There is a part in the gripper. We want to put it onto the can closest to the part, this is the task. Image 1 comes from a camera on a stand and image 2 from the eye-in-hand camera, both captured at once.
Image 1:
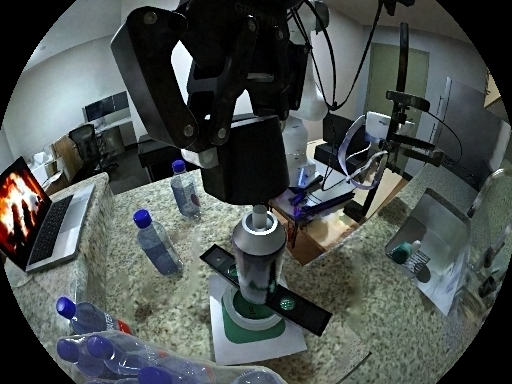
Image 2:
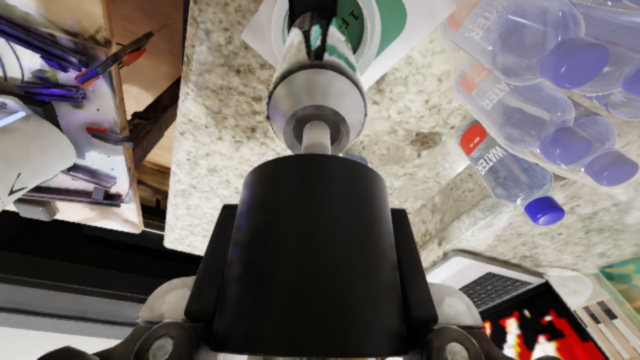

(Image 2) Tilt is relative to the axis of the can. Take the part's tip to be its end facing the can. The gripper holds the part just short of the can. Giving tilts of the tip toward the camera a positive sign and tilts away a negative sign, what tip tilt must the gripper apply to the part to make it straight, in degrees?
-15.7°
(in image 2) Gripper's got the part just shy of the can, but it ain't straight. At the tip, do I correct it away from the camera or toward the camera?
Away
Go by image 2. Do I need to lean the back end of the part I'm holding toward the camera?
Yes.
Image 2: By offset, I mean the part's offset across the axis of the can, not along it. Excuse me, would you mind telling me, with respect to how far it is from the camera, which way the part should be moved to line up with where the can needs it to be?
Nearer the camera
